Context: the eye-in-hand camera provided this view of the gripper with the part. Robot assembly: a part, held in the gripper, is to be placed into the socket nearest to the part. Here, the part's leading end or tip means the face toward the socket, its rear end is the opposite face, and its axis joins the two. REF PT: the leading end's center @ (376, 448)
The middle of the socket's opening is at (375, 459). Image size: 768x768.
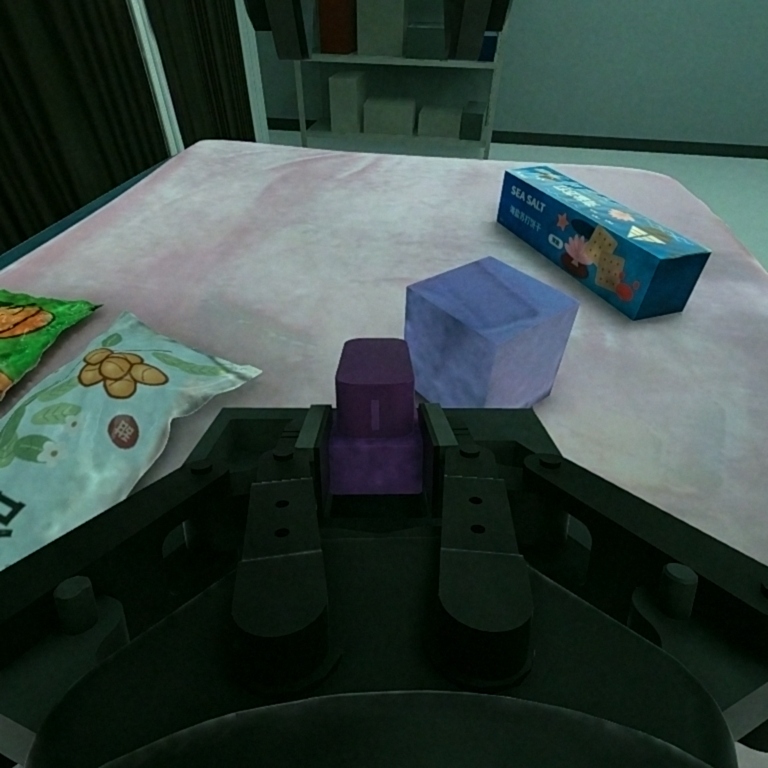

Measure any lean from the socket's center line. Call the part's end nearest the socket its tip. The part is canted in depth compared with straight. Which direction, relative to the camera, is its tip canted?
Toward the camera
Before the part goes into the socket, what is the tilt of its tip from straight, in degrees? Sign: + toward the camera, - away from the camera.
+4°
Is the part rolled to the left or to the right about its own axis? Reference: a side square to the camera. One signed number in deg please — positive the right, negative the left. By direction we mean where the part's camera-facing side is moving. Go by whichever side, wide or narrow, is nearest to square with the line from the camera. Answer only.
-1
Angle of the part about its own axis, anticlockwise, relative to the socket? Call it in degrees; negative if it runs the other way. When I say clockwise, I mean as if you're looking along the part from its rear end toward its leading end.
+1
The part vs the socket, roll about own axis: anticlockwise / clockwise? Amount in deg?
1 degree anticlockwise
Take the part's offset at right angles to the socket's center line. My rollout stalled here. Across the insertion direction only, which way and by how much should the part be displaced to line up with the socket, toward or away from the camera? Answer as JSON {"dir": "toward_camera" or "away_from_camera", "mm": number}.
{"dir": "toward_camera", "mm": 1.8}
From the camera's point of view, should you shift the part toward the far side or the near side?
The near side
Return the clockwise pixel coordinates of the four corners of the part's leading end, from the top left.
(343, 415), (410, 415), (422, 494), (329, 495)
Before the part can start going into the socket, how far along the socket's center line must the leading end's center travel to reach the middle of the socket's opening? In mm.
3.9 mm
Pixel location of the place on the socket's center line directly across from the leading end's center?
(375, 451)
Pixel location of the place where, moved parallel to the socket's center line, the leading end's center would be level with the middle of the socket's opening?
(376, 457)
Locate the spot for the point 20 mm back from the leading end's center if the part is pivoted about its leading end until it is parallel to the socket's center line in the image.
(376, 401)
